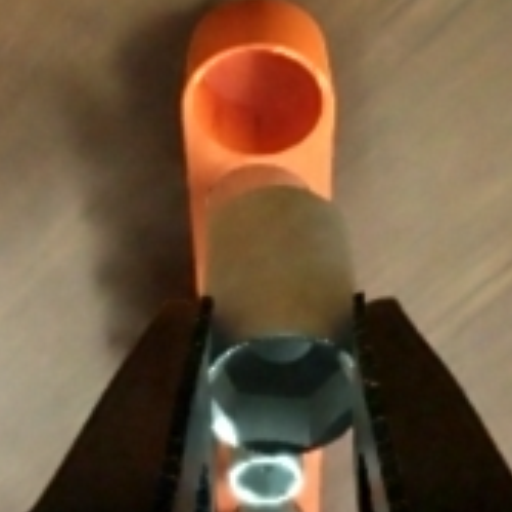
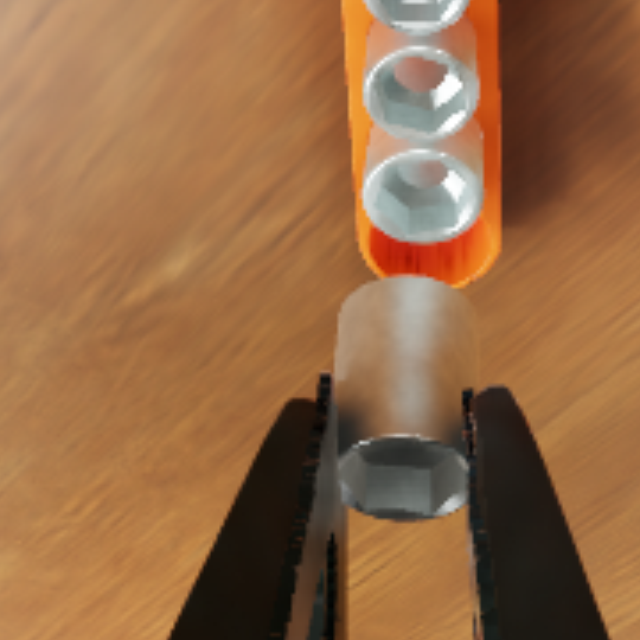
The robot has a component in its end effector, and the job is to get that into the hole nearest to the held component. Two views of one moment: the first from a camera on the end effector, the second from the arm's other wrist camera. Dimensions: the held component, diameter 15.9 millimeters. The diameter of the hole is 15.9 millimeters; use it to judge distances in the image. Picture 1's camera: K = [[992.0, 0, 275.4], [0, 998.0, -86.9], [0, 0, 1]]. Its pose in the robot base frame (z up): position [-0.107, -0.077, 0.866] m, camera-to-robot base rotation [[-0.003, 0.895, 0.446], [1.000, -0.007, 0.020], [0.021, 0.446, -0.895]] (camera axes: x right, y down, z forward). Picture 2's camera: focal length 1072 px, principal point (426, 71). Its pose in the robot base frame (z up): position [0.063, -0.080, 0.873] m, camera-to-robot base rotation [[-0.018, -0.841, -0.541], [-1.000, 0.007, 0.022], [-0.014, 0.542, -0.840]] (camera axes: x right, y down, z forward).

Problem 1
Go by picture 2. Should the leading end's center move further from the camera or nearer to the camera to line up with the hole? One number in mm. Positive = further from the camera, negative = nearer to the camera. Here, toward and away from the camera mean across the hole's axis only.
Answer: 4.7
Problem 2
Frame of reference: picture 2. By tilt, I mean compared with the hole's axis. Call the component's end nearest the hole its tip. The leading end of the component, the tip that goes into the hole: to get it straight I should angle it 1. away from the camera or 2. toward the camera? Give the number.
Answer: 1
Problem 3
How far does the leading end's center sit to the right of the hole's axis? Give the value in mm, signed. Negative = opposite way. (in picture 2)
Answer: -2.4
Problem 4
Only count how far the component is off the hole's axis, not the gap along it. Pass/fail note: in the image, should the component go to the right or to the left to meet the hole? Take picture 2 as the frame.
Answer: To the right
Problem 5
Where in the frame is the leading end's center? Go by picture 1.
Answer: (278, 241)
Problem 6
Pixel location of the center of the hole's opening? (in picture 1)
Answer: (257, 104)
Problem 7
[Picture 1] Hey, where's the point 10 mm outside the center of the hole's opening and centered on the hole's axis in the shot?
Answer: (258, 158)
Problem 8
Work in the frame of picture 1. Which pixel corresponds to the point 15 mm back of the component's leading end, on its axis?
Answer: (282, 349)
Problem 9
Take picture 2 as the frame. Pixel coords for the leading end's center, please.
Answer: (408, 318)
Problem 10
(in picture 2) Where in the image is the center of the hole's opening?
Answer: (430, 244)
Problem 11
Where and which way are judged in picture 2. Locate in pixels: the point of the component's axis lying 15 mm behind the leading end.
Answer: (404, 433)
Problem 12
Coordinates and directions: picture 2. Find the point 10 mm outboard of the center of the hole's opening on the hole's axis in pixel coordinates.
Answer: (429, 299)
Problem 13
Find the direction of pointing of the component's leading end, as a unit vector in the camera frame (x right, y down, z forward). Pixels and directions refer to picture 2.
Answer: [0.01, -0.61, 0.79]
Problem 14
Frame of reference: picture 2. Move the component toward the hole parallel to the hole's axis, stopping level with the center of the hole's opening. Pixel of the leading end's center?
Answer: (412, 216)
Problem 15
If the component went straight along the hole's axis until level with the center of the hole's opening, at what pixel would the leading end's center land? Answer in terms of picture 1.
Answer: (275, 135)
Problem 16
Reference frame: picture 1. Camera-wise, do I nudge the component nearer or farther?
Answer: nearer
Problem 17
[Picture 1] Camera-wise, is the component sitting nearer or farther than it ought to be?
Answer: farther
